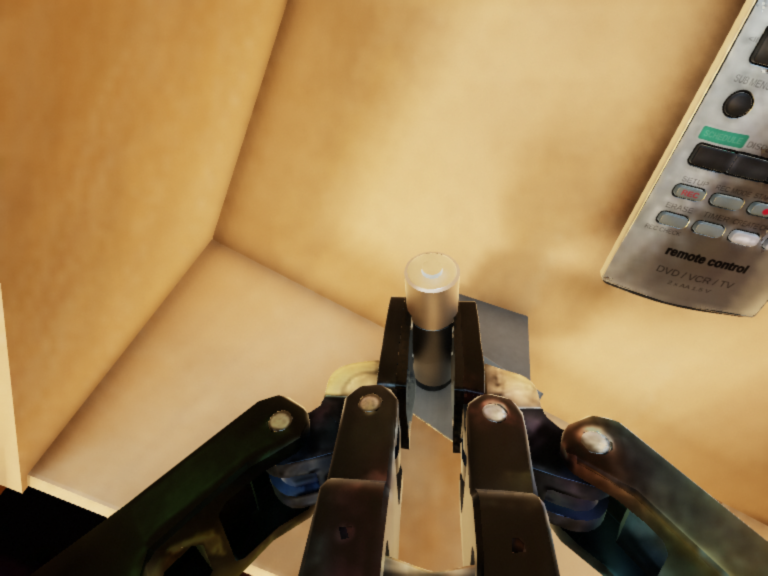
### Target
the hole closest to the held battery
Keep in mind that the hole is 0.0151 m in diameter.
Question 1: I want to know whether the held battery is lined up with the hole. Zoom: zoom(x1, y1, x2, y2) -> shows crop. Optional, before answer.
zoom(330, 250, 540, 460)
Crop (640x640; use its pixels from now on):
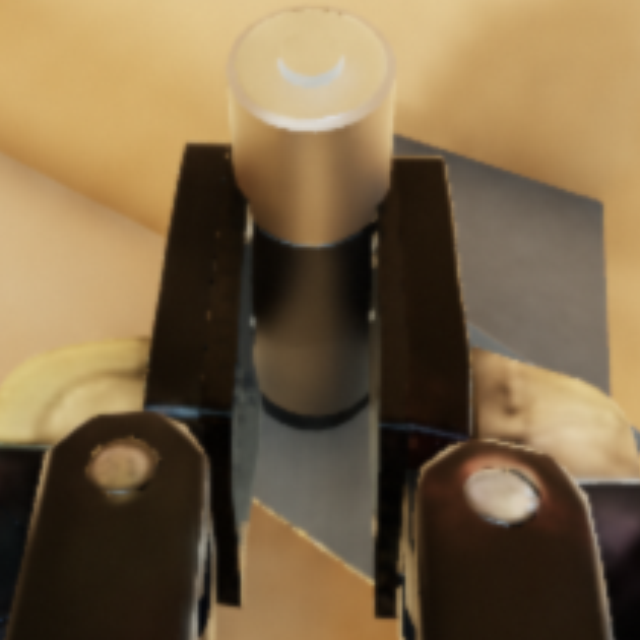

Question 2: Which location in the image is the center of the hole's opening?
[311, 360]

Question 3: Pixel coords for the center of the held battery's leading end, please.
[314, 358]

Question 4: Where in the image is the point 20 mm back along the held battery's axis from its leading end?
[312, 253]

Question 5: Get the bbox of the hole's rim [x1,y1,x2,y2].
[242, 291, 381, 431]

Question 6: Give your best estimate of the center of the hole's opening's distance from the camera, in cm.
16.4 cm

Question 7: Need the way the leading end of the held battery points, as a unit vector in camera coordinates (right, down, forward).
[0.08, 0.64, 0.76]

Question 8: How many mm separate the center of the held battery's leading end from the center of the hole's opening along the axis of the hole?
Unclear when looking along the axis: roughly 0 to 7 mm. A side view would settle it.

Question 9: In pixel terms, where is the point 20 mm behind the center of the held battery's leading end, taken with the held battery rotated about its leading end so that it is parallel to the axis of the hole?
[311, 330]

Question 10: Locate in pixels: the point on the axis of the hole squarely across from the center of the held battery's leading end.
[311, 356]

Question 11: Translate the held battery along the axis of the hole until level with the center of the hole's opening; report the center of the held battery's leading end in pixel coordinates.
[314, 362]

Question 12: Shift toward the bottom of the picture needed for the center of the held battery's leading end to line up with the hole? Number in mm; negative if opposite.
-0.3

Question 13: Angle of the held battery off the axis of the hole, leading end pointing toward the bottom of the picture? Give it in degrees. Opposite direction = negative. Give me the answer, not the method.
22.7

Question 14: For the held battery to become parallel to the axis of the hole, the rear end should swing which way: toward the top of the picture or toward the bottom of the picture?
Down

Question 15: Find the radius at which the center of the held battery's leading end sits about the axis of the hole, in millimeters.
0.4 mm
